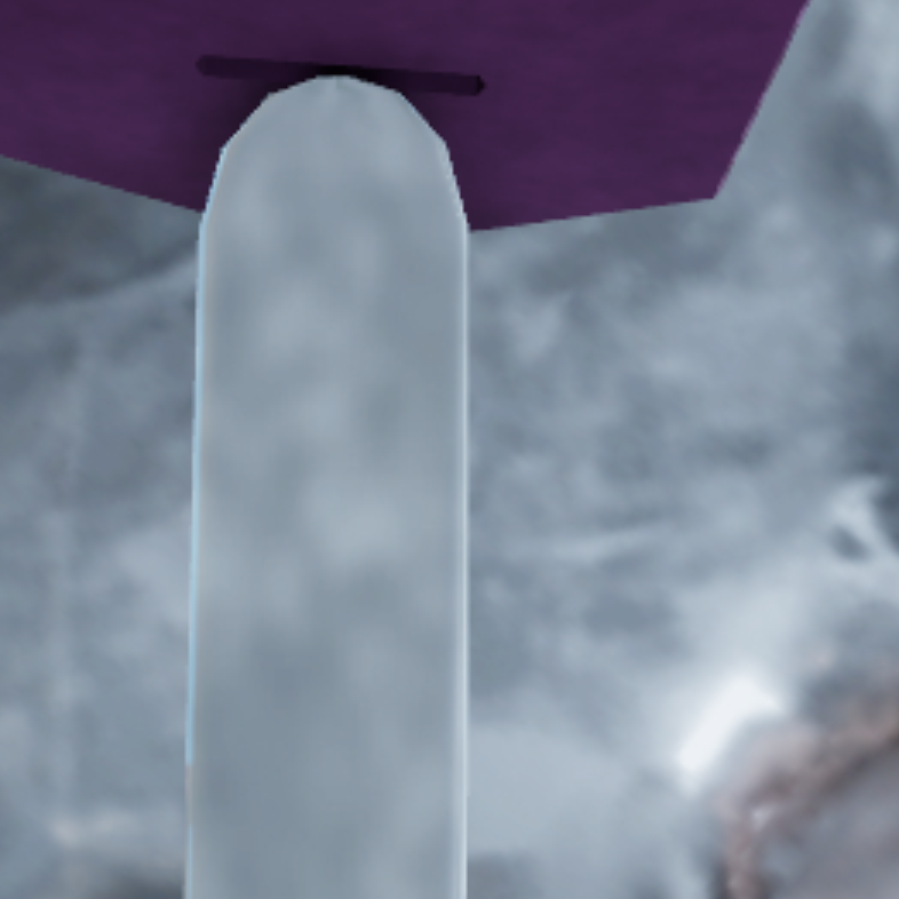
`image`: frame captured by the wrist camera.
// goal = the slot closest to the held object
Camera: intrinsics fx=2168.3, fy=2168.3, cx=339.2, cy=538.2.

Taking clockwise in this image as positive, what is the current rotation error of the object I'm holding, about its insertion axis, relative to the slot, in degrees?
-6°
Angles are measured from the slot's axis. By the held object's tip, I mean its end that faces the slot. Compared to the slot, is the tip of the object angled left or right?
Left.
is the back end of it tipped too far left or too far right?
right
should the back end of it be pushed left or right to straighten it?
left
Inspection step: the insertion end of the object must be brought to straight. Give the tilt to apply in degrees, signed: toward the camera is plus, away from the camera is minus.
-3°
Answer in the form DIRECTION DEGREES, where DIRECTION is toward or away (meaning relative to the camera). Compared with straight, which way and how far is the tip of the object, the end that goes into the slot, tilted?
toward 3
